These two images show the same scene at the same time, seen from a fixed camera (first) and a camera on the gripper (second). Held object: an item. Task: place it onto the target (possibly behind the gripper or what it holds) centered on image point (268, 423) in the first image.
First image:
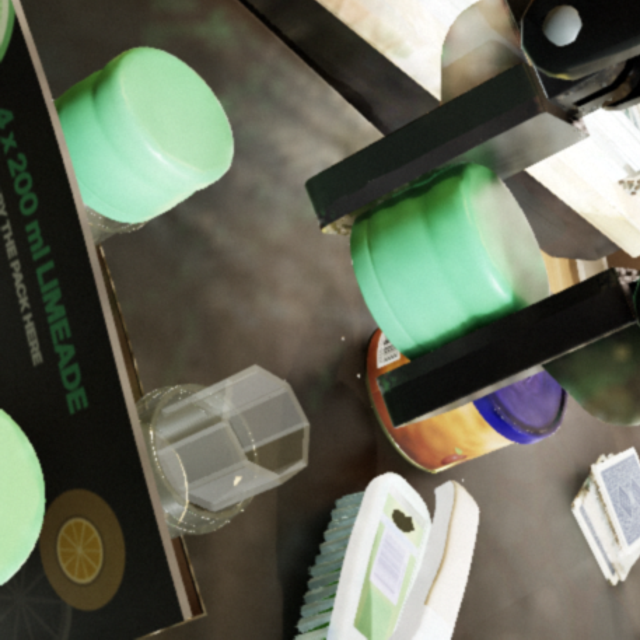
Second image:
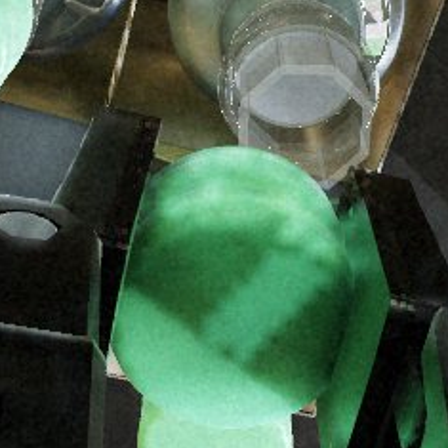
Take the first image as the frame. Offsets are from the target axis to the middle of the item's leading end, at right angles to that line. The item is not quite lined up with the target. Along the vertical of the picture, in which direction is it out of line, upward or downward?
Upward
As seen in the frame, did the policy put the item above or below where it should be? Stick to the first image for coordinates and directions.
Above
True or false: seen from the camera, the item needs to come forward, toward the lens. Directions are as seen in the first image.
False
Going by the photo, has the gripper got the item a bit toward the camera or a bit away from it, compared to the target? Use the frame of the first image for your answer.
A bit toward the camera, 3 mm.
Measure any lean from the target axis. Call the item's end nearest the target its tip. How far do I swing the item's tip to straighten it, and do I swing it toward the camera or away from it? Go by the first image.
4.1°, away from the camera
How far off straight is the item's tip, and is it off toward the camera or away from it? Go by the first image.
4.1°, toward the camera
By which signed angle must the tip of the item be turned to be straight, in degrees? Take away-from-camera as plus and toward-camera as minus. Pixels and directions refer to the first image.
+4.1°
